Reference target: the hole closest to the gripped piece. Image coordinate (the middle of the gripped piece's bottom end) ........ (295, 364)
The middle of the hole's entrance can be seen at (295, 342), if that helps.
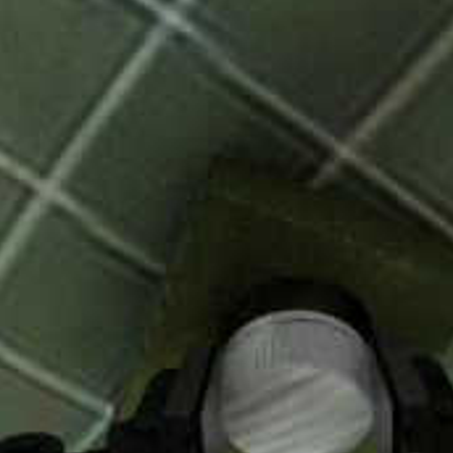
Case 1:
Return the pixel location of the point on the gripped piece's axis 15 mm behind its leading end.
(297, 417)
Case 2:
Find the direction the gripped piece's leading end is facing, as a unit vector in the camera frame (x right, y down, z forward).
[-0.03, -0.58, 0.81]
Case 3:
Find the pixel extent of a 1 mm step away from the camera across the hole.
3.5
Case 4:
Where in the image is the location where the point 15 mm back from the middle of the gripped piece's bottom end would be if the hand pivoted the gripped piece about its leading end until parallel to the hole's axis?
(298, 412)
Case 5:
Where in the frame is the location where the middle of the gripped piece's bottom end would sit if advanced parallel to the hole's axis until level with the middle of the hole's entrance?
(294, 341)
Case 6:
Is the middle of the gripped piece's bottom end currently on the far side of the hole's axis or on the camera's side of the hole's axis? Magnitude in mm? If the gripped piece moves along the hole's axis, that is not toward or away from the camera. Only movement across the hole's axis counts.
camera's side, 0.2 mm
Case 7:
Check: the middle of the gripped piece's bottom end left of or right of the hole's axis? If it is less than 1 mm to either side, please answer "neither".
neither
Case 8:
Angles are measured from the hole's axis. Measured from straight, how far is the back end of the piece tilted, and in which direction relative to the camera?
5°, away from the camera
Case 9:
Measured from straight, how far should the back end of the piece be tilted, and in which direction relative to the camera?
5°, toward the camera
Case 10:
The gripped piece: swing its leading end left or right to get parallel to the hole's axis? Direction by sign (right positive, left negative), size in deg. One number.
-1
